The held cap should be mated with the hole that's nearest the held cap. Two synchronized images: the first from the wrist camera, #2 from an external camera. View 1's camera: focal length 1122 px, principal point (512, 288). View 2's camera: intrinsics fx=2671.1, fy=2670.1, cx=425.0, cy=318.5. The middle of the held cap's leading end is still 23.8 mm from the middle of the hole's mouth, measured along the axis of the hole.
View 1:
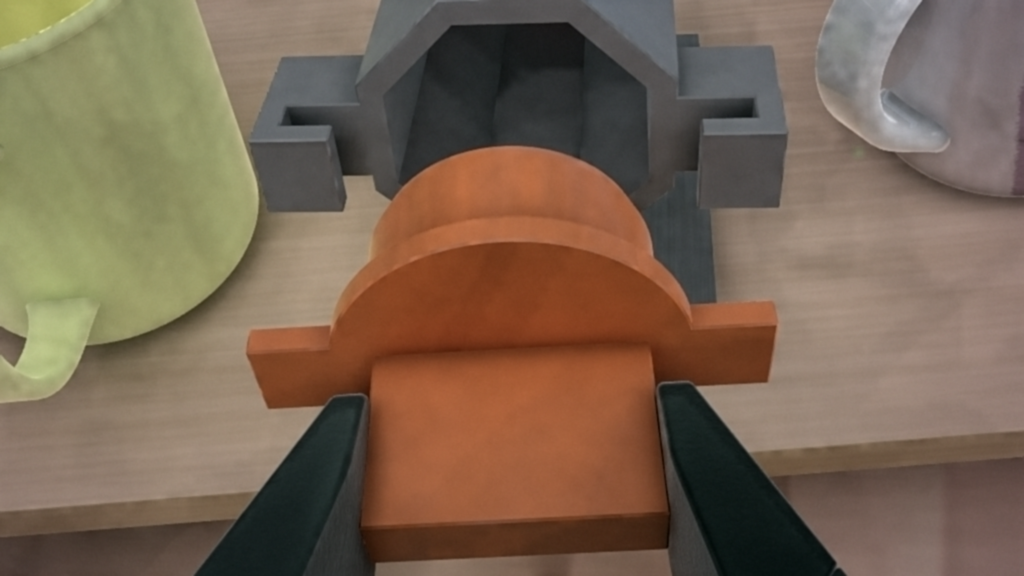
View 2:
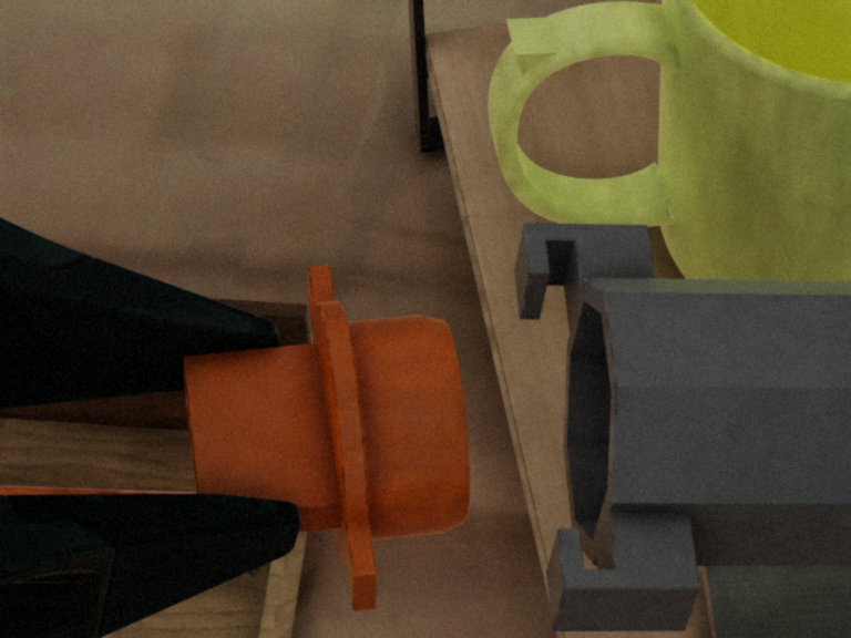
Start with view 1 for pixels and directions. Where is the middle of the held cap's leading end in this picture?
(510, 243)
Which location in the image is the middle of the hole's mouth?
(518, 139)
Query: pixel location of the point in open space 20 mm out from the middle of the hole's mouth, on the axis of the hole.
(509, 223)
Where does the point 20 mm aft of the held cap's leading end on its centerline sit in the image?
(512, 356)
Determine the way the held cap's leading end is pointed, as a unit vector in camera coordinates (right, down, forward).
[-0.02, -0.74, 0.67]
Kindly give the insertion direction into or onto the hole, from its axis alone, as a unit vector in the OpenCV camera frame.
[0.07, -0.69, 0.72]
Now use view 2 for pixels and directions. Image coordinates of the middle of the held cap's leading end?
(454, 421)
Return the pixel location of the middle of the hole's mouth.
(588, 419)
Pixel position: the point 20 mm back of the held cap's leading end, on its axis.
(340, 432)
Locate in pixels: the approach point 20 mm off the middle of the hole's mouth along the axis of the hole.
(475, 418)
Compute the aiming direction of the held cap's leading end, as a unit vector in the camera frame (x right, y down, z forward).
[0.99, -0.10, 0.11]
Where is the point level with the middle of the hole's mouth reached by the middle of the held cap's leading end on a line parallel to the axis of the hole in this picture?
(588, 422)
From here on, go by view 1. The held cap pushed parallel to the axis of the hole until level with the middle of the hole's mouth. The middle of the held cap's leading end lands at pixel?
(521, 140)
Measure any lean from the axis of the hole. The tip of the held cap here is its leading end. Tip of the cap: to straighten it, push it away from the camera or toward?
Away
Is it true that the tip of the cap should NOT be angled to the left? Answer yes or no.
yes
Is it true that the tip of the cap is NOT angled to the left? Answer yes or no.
no
